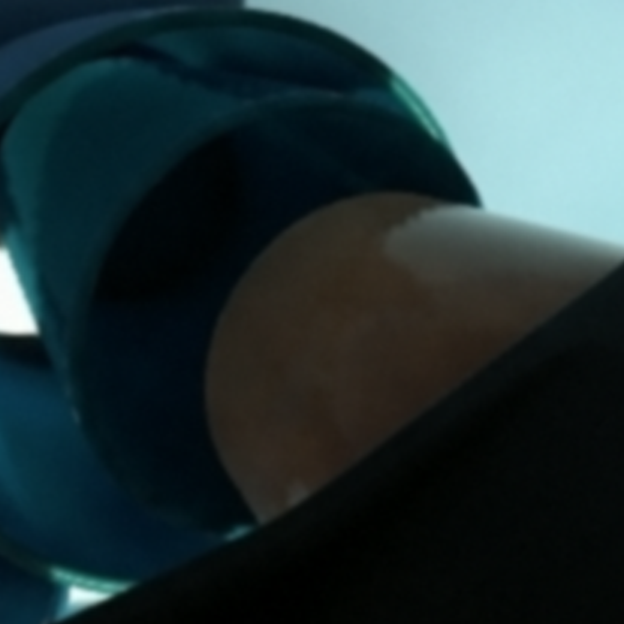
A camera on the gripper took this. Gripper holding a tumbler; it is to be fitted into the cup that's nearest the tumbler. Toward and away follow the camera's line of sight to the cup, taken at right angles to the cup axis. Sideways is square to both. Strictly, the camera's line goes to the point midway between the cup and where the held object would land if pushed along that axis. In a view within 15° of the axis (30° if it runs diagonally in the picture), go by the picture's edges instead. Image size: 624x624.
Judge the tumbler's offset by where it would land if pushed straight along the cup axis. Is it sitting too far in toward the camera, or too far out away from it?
Too far out away from it
